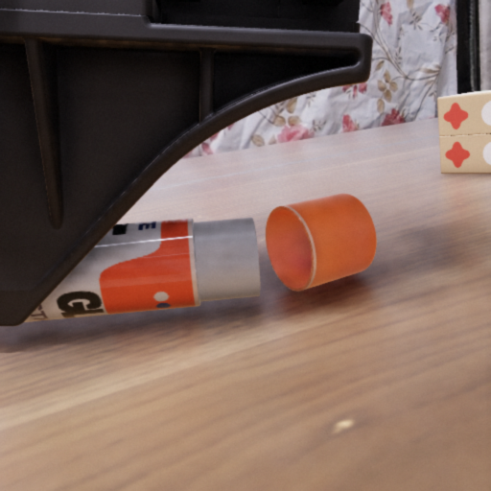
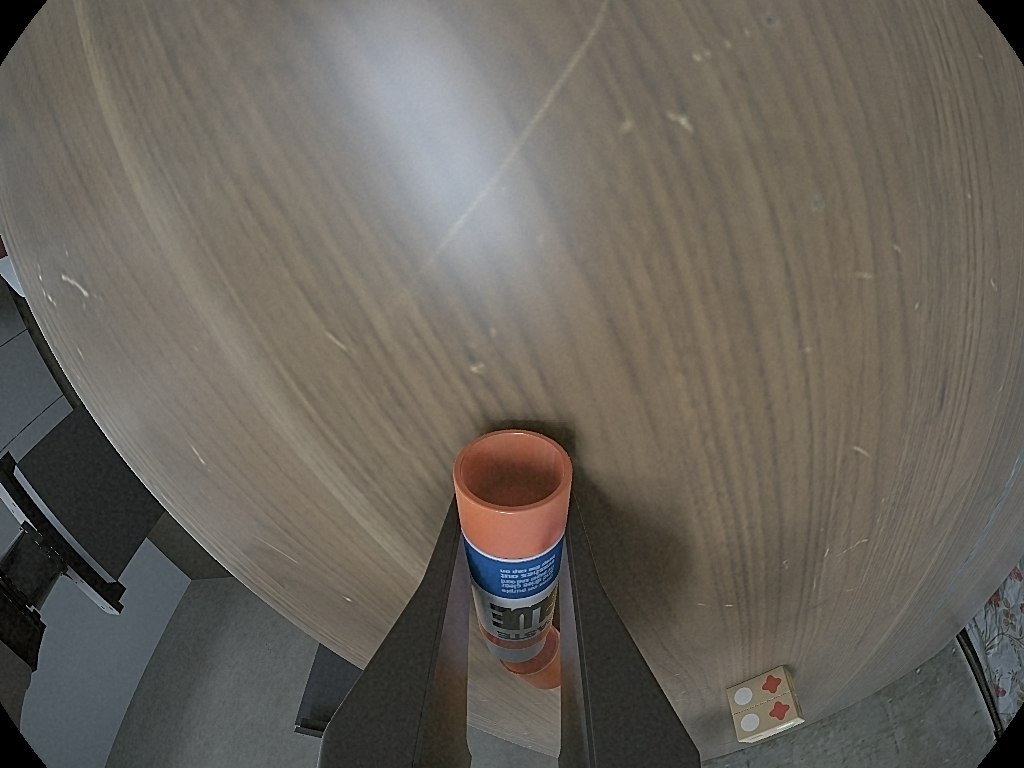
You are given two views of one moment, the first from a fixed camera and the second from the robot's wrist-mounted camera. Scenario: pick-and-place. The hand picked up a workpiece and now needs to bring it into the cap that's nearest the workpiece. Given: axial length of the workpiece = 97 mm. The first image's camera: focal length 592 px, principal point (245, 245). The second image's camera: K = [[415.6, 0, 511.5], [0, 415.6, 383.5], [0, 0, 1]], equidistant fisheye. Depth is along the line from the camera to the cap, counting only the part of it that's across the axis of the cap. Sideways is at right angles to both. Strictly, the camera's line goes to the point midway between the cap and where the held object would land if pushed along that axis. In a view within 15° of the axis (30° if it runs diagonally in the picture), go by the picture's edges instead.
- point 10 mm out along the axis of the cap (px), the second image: (517, 636)
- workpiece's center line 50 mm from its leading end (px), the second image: (514, 574)
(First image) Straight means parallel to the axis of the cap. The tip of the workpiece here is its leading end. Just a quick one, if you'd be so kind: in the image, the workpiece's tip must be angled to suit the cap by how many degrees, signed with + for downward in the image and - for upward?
-10°
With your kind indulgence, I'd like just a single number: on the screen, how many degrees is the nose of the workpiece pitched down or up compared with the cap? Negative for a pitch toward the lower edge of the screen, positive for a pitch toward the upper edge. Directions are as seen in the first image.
-10°
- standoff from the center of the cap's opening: 11.7 mm
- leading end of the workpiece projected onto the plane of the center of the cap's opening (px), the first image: (287, 248)
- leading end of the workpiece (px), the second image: (515, 635)
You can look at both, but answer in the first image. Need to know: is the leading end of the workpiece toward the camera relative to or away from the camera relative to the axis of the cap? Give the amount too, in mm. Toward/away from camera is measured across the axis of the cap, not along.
toward, 0.1 mm
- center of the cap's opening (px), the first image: (287, 249)
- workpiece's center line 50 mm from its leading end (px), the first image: (90, 271)
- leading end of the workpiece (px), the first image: (255, 256)
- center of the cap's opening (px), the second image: (527, 645)
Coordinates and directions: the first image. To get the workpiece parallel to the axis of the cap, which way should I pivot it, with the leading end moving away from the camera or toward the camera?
away
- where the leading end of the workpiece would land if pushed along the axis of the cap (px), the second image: (527, 646)
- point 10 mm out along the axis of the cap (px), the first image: (260, 256)
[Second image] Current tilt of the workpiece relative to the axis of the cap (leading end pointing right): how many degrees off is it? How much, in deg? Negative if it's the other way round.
-16
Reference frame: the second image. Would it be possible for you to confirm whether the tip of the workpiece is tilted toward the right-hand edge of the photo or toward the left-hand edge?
It is tilted toward the left-hand edge.
